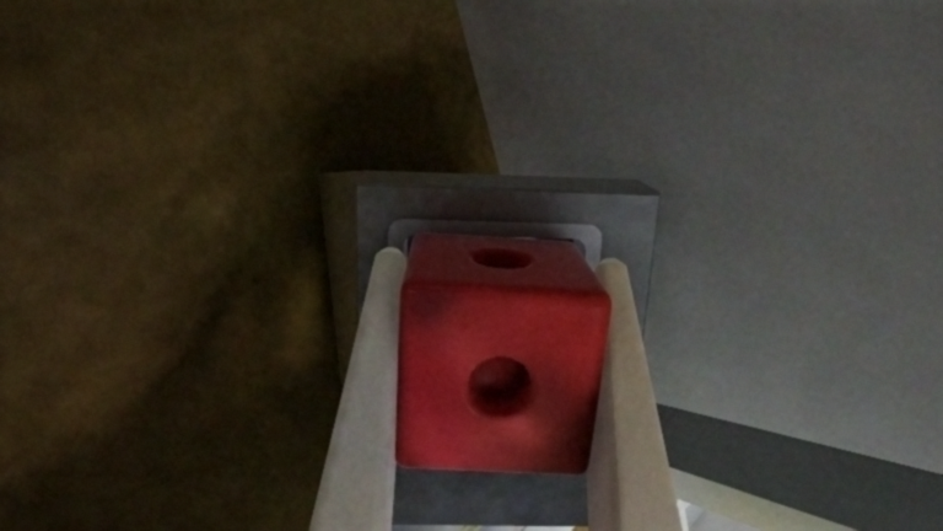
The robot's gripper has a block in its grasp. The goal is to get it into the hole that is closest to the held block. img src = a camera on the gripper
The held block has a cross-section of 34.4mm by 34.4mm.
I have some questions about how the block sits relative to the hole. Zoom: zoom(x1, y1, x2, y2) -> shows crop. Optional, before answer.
zoom(290, 110, 670, 490)
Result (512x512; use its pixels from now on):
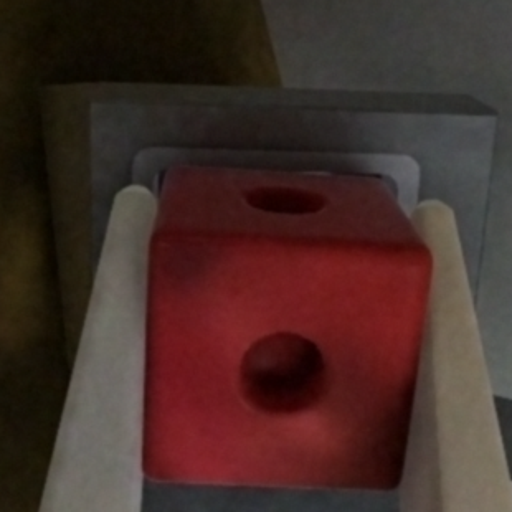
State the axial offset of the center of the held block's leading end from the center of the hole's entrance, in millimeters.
1.0 mm
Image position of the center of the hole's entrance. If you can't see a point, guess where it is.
(271, 286)
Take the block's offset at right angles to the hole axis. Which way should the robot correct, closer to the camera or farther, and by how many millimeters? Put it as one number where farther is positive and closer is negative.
+3.2 mm
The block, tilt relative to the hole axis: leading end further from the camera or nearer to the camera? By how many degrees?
nearer, 1°
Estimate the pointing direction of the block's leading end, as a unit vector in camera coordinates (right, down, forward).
[-0.03, -0.30, 0.95]
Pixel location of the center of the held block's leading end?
(267, 271)
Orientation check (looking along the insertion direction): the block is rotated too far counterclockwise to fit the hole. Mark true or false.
False
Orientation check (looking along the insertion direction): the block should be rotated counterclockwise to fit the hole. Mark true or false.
True
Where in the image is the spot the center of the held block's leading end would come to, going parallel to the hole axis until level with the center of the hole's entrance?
(267, 268)
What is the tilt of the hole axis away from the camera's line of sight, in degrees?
22°
